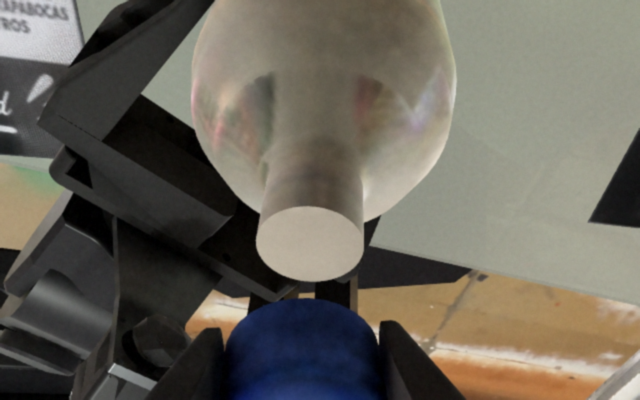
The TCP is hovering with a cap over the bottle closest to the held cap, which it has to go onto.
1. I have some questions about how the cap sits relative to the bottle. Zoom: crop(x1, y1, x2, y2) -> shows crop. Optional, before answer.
crop(100, 70, 430, 400)
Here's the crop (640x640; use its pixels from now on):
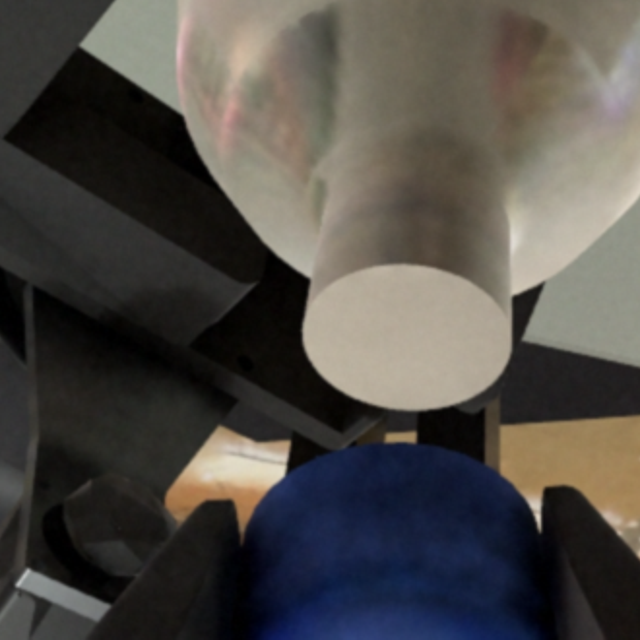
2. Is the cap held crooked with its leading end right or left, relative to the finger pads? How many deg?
0 degrees
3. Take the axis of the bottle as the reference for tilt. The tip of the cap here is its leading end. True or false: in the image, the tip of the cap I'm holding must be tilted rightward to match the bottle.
True
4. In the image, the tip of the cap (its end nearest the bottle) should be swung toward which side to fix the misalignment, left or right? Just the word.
right
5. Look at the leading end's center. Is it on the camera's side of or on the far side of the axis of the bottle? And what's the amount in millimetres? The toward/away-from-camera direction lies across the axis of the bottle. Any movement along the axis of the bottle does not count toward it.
camera's side, 1.7 mm
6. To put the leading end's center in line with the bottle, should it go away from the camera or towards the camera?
away
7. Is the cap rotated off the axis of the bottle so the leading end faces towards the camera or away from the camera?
away
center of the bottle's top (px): (406, 342)
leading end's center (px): (392, 556)
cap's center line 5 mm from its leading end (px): (393, 597)
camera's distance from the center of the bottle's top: 13.1 cm
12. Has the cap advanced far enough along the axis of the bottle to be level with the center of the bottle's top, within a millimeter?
no
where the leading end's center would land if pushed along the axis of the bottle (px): (411, 331)
